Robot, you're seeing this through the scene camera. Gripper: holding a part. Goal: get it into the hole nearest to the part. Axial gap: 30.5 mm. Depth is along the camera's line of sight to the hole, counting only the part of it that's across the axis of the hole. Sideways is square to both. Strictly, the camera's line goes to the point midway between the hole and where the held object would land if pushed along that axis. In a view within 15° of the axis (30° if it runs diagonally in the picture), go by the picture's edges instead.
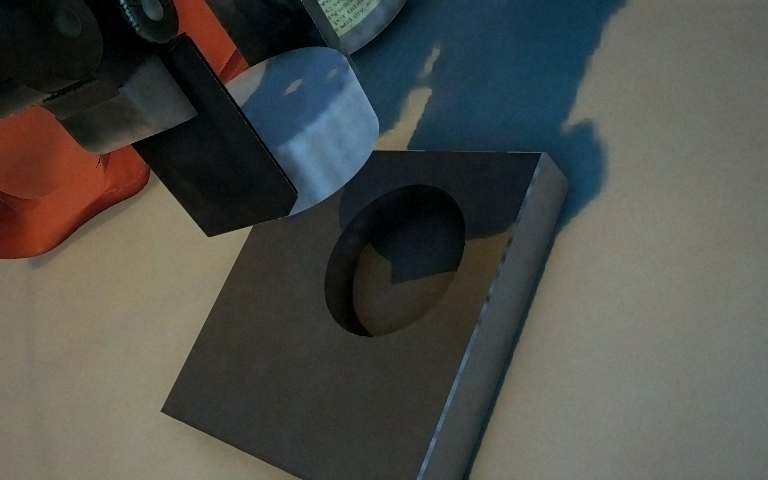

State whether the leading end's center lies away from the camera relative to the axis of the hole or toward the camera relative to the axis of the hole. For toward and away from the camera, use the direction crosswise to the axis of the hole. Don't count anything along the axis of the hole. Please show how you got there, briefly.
Leading end at (298, 157), hole at (391, 257)
Gap along the axis ≈ 30.5 mm
Pushed straight in, it lands at (377, 223)
Its miss has a component of 31.9 px away from the camera
Scale that way ≈ 2.74 px/mm
Offset = 31.9 / 2.74 = 11.6 mm
Final answer: Away
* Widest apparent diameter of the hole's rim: 171 px
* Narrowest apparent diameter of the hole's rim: 117 px
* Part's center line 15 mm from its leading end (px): (264, 104)
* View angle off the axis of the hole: 47 deg
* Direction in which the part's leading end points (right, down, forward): [0.40, 0.67, 0.63]
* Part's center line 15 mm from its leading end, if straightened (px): (251, 118)
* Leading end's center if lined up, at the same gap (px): (309, 191)
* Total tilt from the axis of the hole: 15 deg
